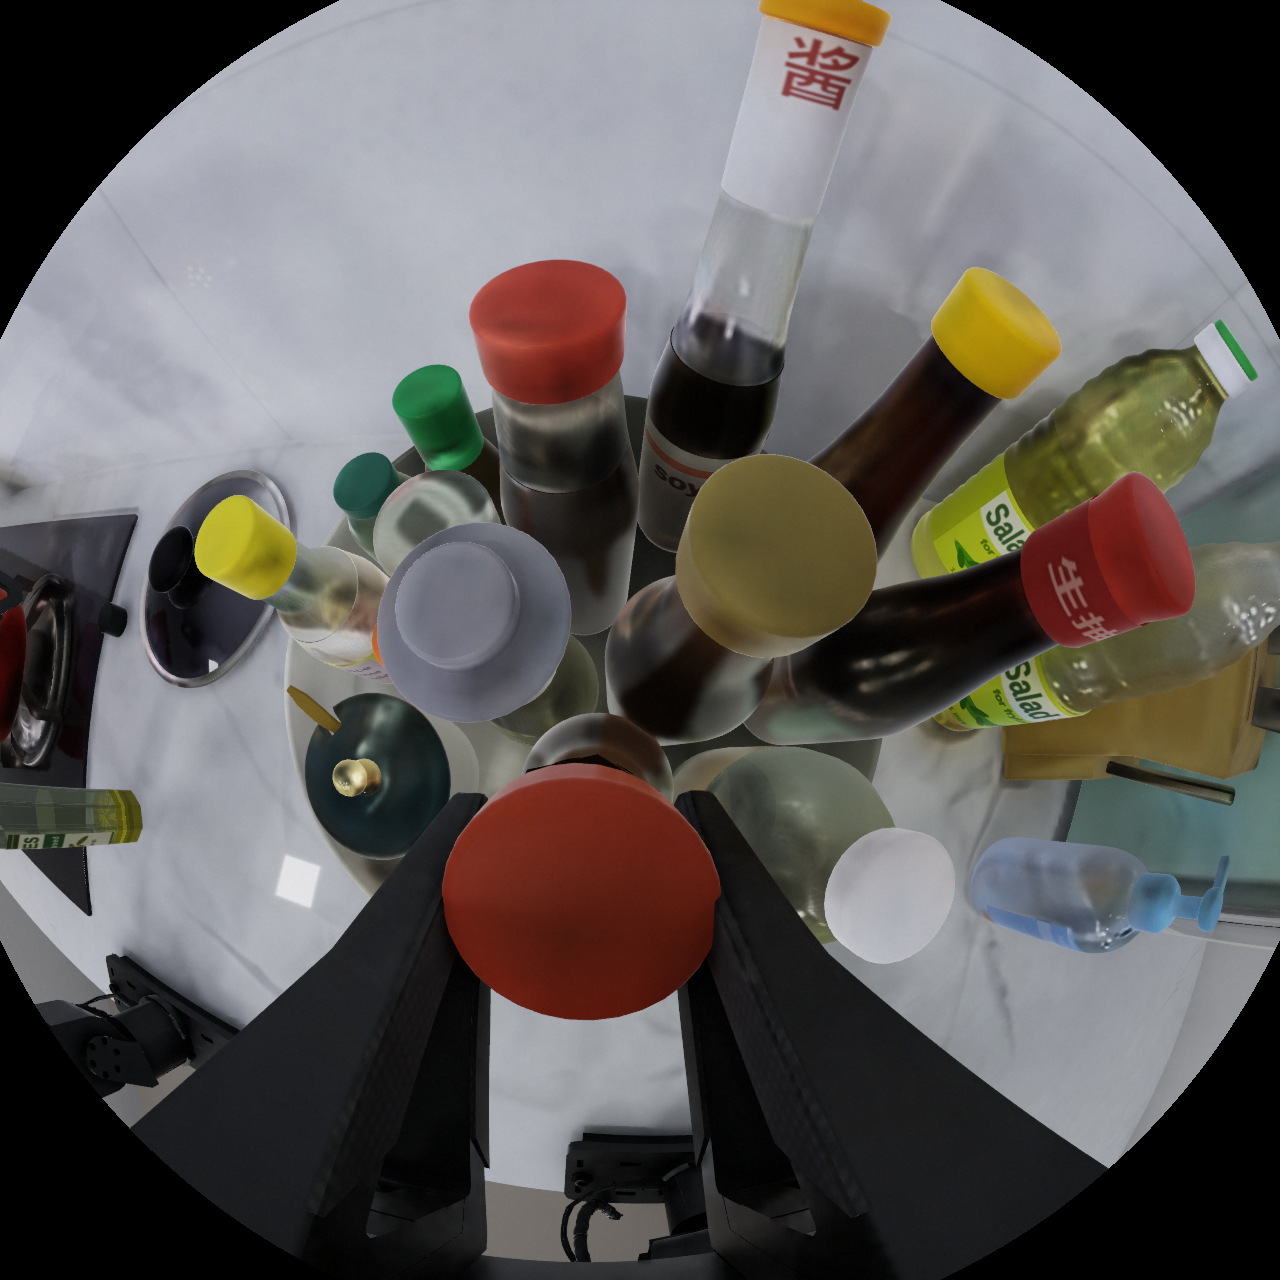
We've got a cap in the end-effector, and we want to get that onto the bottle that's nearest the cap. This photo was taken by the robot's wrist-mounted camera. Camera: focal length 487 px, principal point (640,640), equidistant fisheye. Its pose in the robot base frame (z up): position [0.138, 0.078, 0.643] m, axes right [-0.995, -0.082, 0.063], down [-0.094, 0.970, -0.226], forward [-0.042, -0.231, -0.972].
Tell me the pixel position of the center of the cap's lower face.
(581,871)

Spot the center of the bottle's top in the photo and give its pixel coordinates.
(583,845)

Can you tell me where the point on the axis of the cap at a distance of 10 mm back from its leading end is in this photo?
(582,902)

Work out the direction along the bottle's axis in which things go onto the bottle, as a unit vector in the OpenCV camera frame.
[-0.06, 0.23, 0.97]

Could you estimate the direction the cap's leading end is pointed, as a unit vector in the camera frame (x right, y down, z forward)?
[-0.13, 0.11, 0.99]

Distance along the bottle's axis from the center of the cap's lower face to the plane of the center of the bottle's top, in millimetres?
Can't tell exactly when looking along the axis: about 0 to 7 mm. A look from the side would settle it.

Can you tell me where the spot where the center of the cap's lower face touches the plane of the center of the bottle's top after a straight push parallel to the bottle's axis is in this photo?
(582,868)

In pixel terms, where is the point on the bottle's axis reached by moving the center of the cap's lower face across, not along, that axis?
(582,848)

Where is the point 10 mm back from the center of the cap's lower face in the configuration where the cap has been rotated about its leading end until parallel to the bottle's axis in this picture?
(576,892)

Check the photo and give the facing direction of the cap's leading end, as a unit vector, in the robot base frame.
[0.07, -0.11, -0.99]

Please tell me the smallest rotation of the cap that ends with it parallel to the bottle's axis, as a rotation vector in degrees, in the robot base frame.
[6, 4, 0]

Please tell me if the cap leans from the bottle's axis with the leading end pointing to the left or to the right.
Left

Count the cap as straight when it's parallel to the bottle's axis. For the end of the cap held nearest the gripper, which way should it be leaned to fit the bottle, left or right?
left

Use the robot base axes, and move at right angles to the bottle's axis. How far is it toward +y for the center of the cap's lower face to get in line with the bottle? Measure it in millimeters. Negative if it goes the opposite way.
-3

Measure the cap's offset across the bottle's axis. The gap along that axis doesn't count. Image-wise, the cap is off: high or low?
Low

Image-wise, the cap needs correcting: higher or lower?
Higher

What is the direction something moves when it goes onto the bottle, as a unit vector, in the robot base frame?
[0.00, 0.00, -1.00]

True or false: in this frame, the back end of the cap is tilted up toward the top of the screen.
False
